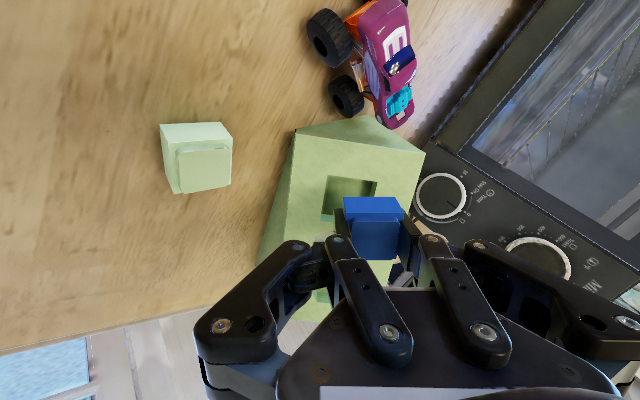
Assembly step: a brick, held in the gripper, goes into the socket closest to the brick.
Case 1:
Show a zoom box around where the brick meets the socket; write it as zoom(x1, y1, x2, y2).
zoom(300, 150, 440, 290)
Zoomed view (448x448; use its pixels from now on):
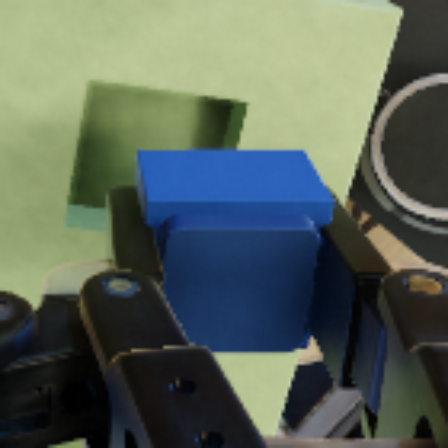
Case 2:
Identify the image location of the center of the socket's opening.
[153, 166]
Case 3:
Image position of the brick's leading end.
[213, 222]
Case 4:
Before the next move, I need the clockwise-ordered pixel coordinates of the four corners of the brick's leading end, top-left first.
[136, 149], [305, 149], [284, 289], [129, 289]
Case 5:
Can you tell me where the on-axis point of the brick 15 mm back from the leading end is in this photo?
[227, 264]
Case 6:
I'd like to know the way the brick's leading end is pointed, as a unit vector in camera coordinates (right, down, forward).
[-0.01, -0.46, 0.89]
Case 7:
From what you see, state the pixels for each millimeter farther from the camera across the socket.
4.1
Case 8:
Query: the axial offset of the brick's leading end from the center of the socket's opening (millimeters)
25.7
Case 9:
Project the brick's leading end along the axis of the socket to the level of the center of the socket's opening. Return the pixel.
[193, 171]
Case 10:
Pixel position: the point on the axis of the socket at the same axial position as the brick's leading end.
[168, 215]
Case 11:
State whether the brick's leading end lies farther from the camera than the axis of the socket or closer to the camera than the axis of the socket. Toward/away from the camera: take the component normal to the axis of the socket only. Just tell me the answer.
Farther
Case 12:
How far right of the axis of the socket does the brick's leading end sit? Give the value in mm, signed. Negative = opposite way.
8.1
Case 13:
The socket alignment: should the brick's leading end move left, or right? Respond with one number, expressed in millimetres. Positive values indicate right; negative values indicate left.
-8.1
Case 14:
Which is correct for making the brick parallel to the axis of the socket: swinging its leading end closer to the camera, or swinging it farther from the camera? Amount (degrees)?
4.7 deg farther
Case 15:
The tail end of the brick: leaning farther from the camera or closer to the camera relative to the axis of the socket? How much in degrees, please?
4.7 deg farther
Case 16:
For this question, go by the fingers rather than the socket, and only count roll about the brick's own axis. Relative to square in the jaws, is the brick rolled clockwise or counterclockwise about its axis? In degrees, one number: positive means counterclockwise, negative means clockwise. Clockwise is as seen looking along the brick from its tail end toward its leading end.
-0.4
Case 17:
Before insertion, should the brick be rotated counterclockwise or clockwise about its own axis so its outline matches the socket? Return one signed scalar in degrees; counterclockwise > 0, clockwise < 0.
-8.2
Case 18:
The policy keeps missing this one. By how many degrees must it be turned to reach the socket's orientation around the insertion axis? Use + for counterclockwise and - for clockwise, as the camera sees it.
-8.2°
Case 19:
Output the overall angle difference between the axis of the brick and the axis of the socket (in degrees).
5.0
